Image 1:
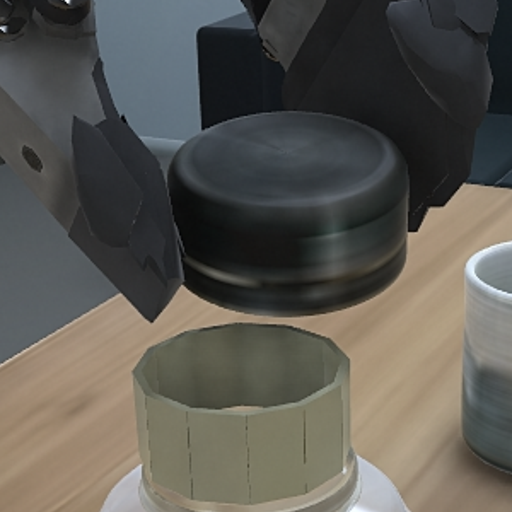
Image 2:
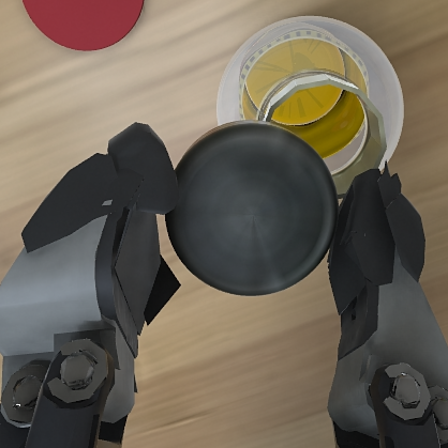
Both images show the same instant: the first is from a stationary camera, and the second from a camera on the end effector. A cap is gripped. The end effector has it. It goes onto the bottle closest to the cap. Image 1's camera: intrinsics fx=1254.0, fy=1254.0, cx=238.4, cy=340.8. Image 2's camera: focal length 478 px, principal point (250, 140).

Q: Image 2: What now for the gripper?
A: Tilt the cap's back end 6° left and 8° farther from the camera, pivoting on its leading end. Move the cap 21.2 mm right and 10.6 mm closer to the camera. Then slide it straight on.
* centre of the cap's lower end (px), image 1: (288, 255)
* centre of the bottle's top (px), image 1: (241, 365)
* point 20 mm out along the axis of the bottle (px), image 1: (236, 250)
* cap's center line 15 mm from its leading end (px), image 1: (287, 178)
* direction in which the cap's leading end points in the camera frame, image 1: [0.04, 0.83, 0.56]
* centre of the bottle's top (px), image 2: (322, 142)
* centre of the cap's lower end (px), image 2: (249, 197)
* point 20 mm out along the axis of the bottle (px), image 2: (330, 161)
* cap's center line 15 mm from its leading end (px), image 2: (252, 210)
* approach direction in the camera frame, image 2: [0.05, -0.23, 0.97]
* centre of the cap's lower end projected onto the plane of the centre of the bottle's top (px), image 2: (251, 184)
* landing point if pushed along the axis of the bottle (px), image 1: (289, 311)
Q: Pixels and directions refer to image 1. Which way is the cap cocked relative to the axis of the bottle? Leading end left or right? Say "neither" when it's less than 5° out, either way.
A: neither
